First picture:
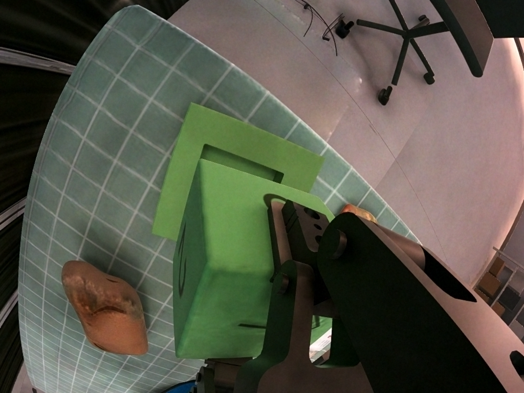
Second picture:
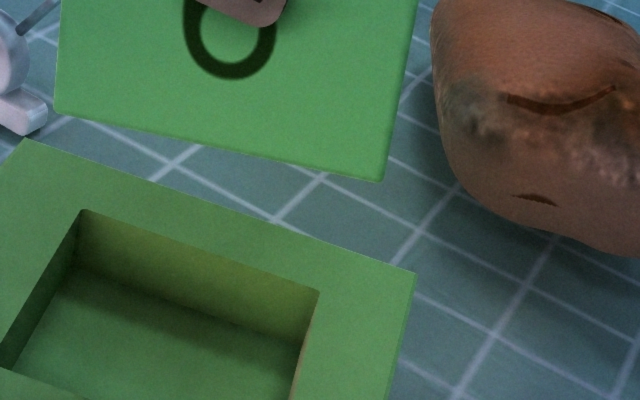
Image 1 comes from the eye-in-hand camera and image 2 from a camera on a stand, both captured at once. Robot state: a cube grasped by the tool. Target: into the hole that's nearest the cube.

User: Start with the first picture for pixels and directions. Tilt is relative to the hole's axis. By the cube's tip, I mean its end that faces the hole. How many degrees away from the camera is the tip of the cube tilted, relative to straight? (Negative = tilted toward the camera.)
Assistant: -13°
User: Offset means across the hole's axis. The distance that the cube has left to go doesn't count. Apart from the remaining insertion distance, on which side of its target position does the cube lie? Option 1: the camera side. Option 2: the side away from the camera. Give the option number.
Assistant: 1
